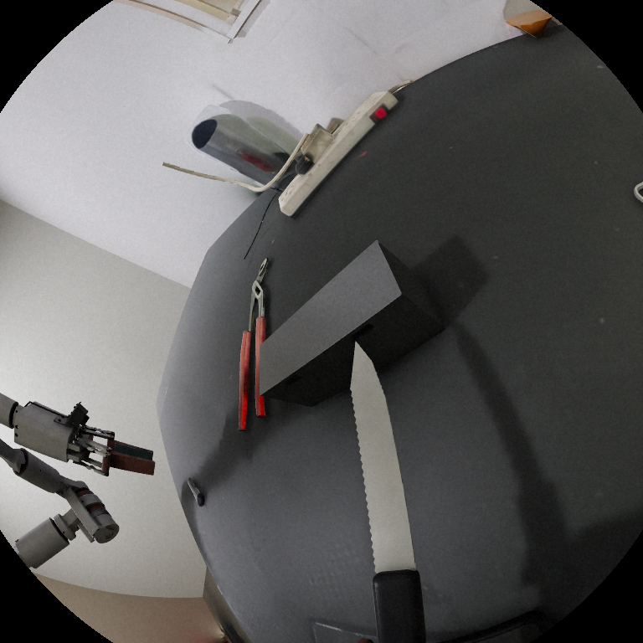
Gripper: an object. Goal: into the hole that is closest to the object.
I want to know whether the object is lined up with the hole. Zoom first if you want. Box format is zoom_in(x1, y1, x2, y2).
zoom_in(280, 300, 430, 450)
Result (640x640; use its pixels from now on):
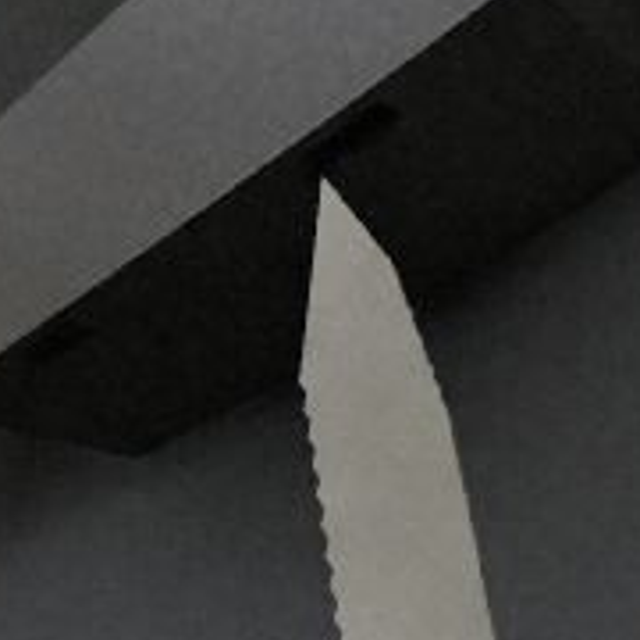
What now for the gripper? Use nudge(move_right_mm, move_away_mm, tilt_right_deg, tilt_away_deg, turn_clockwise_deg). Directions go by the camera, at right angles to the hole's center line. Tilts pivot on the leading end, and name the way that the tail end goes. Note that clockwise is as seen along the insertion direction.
nudge(3.0, 3.7, 2, 4, -15)
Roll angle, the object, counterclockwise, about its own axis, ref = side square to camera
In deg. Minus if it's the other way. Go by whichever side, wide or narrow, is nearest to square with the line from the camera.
21.6
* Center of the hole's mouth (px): [342, 147]
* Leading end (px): [325, 177]
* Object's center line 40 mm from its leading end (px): [383, 488]
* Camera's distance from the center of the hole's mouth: 14.2 cm
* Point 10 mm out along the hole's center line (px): [359, 213]
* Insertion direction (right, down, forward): [-0.12, -0.77, 0.63]
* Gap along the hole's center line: 6.2 mm
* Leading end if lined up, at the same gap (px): [352, 187]
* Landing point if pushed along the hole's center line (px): [315, 136]
